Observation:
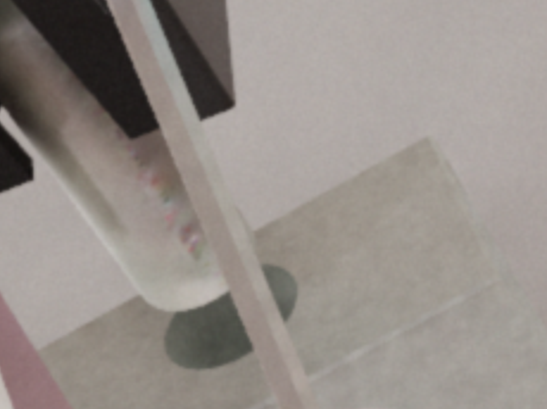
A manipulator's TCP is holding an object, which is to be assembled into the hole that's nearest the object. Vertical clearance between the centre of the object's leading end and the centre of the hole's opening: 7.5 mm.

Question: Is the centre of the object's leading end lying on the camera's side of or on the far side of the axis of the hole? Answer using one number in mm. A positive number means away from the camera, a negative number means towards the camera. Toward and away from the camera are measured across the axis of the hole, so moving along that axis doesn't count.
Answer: -0.3

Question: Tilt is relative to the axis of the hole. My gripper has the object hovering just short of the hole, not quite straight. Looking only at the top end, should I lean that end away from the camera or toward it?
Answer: Away from the camera.

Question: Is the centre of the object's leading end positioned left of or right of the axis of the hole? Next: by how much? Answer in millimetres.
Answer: 0.2 mm right

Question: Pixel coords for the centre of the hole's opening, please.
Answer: (230, 316)

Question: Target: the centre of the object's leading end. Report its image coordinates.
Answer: (203, 271)

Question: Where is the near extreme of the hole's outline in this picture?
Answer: (253, 351)

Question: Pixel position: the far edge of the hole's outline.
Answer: (208, 282)

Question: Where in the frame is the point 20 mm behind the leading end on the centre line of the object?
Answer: (124, 154)

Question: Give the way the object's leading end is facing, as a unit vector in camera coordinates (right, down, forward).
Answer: [0.50, 0.64, 0.59]

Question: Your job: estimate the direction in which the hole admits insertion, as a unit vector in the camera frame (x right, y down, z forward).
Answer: [0.50, 0.69, 0.53]

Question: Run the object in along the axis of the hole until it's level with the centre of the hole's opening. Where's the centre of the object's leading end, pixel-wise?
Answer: (232, 316)
